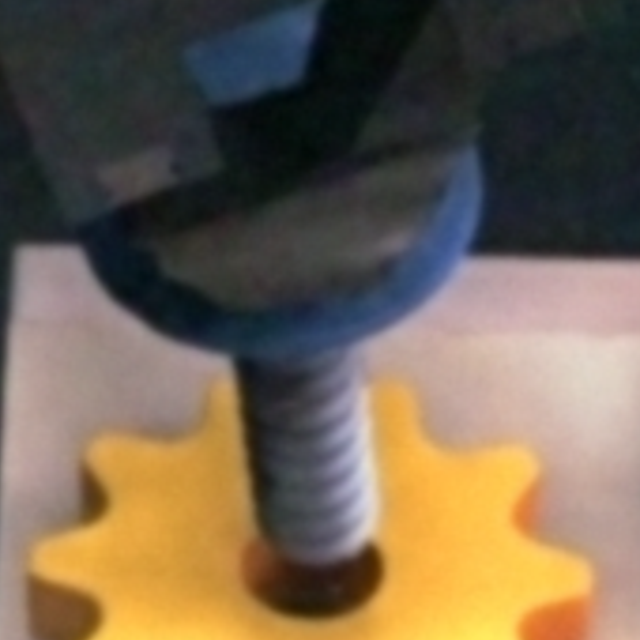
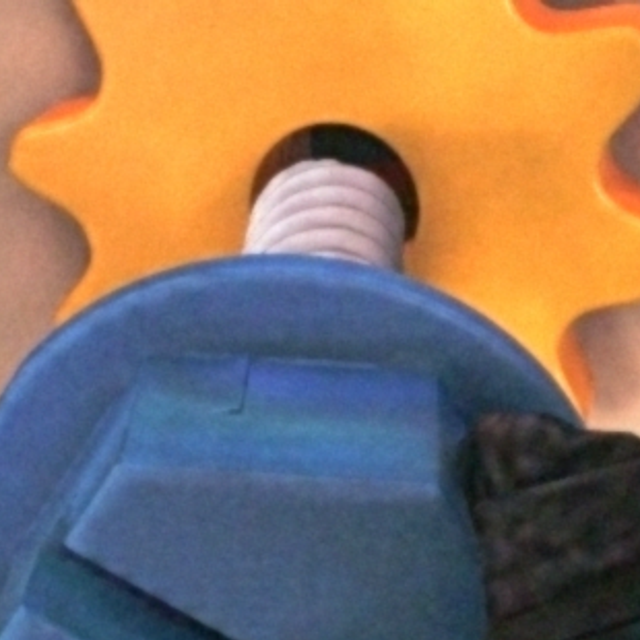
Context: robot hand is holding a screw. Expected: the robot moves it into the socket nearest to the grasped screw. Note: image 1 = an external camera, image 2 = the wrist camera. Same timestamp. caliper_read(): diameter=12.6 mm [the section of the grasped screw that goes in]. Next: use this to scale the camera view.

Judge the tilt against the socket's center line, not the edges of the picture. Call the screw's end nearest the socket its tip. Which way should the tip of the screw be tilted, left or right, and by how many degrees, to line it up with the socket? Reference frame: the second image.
Right, 10 degrees
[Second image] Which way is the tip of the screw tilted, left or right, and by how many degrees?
Left, 10 degrees
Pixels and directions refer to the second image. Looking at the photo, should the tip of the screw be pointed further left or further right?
It should be pointed further right.
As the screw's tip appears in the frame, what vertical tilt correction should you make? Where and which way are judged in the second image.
Tip tilted down
